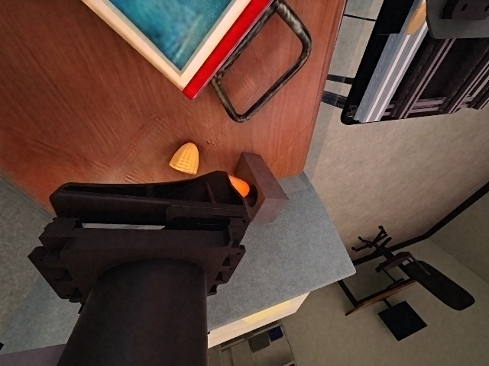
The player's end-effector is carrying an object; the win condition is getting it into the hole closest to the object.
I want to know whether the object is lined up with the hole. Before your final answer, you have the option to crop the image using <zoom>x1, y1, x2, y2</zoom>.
<zoom>190, 140, 290, 240</zoom>
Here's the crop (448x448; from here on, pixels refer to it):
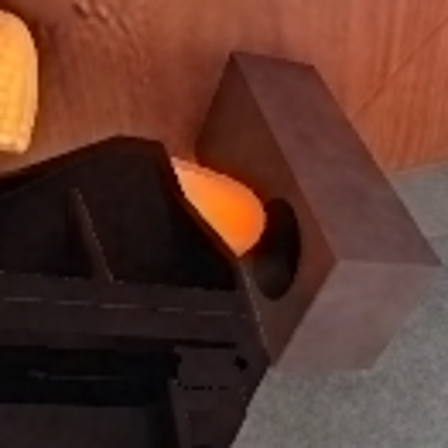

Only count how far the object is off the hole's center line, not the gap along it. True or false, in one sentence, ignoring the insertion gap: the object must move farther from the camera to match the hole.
False, it must not move farther from the camera.

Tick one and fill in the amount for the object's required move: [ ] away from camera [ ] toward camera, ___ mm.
Toward camera, 4 mm
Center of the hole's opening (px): (274, 248)
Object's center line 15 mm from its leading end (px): (212, 218)
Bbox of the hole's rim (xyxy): [251, 197, 300, 300]
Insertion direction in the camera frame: [0.90, 0.09, 0.42]
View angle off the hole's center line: 62°
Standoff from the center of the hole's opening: 3 mm
